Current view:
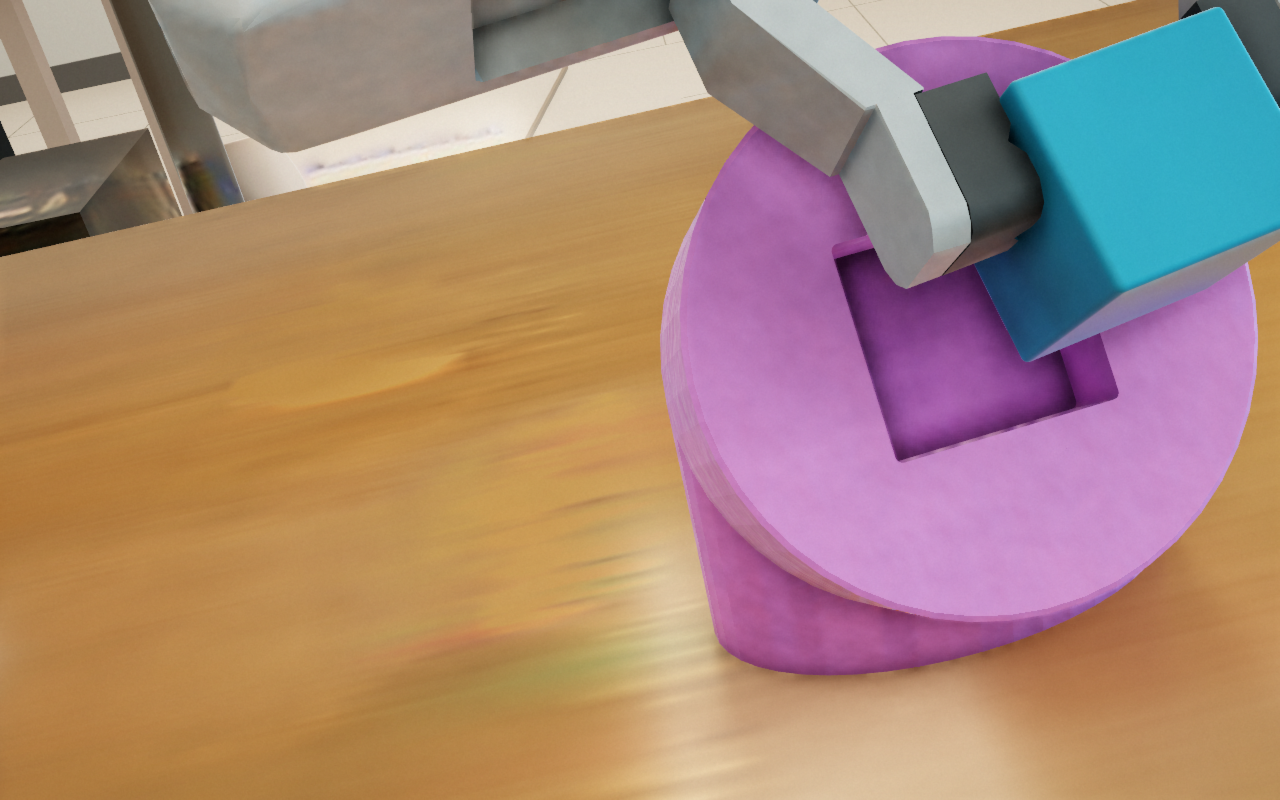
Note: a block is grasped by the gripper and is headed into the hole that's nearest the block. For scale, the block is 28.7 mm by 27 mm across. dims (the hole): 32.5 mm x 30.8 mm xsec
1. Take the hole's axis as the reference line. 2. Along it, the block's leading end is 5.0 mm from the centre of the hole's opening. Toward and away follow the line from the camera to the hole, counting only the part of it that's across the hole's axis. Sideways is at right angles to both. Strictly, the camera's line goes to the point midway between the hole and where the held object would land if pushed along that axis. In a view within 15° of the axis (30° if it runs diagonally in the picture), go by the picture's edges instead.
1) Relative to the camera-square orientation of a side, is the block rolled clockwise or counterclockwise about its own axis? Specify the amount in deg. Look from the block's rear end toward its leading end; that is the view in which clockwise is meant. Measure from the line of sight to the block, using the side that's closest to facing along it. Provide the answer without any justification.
clockwise, 18.9 deg
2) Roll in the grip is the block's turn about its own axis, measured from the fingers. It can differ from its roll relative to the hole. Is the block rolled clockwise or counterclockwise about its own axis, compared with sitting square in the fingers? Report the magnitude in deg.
counterclockwise, 1.1 deg
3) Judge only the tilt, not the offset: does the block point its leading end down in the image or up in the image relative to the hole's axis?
down
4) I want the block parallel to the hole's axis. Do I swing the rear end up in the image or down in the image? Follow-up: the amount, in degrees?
down, 7.7 deg
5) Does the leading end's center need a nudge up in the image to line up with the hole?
no
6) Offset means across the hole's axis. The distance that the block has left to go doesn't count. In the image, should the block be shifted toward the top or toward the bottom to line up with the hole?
Toward the bottom
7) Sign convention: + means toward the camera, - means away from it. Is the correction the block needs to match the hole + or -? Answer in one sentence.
The correction is +.
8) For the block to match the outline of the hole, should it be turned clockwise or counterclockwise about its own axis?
clockwise
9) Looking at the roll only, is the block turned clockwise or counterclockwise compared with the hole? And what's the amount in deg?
counterclockwise, 5.9 deg
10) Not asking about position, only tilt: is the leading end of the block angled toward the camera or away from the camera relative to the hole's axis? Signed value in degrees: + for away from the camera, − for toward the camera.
-4.5
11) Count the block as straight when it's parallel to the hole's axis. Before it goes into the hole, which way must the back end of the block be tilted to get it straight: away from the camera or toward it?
The back end must be tilted 4.5° toward the camera.
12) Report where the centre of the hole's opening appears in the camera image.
[975, 321]
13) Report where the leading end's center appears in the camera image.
[1069, 236]
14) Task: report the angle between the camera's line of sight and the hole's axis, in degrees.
21.1 deg
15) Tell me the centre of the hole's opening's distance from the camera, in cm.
18.4 cm
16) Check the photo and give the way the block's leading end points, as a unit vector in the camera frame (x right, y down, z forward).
[-0.09, 0.25, 0.96]
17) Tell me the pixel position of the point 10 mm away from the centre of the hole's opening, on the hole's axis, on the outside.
[1002, 309]
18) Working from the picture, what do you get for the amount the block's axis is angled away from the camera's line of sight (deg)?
31.6 deg
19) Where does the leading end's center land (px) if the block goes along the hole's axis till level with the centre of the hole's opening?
[1054, 244]
